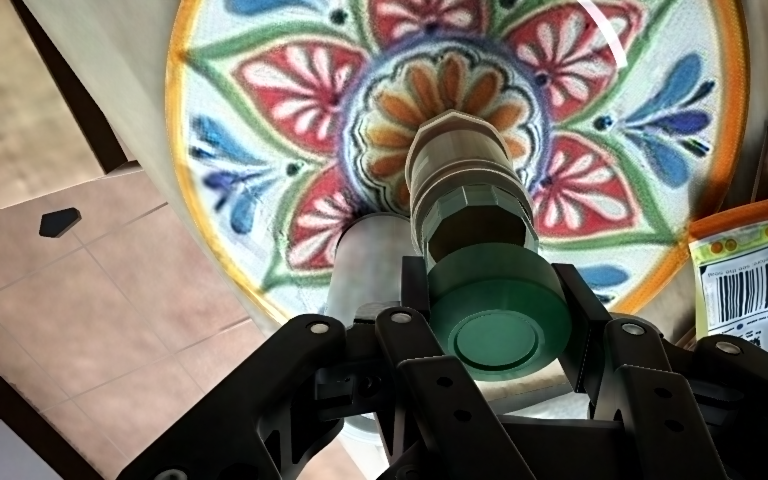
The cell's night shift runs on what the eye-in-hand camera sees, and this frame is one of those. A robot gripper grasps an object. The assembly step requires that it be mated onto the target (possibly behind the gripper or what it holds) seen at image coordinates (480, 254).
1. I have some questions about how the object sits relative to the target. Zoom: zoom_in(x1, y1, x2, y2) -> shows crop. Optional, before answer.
zoom_in(370, 150, 600, 380)
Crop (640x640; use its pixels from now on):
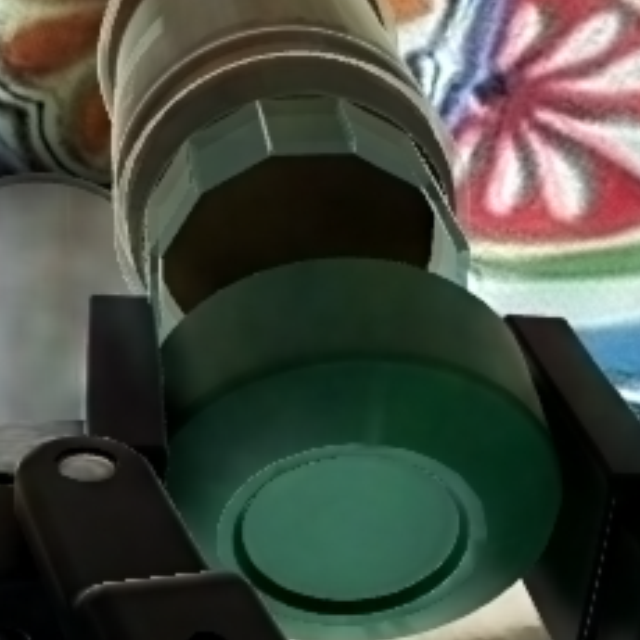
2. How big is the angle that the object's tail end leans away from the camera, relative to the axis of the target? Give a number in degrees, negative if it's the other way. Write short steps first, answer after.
If it were straight, the object would be seen about 32° from end-on
It's seen about 43° from end-on
Its tail end leans 43 - 32 = 11° further from the camera, so its leading end points nearer to the camera
Final answer: 11
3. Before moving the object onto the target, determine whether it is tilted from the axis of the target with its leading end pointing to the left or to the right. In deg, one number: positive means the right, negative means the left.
5
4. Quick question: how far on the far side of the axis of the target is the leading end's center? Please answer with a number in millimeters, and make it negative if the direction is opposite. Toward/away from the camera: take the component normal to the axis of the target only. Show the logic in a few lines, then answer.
Leading end at (332, 405), target at (308, 290)
Gap along the axis ≈ 7.1 mm
Pushed straight on, it lands at (323, 372)
Its miss has a component of 82.4 px further from the camera
Scale that way ≈ 8.09 px/mm
Offset = 82.4 / 8.09 = 10.2 mm
Final answer: 10.2
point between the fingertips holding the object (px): (310, 378)
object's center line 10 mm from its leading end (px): (341, 474)
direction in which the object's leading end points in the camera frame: [0.06, -0.61, 0.79]
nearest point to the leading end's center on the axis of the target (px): (316, 322)
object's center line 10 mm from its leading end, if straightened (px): (346, 458)
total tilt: 12 degrees
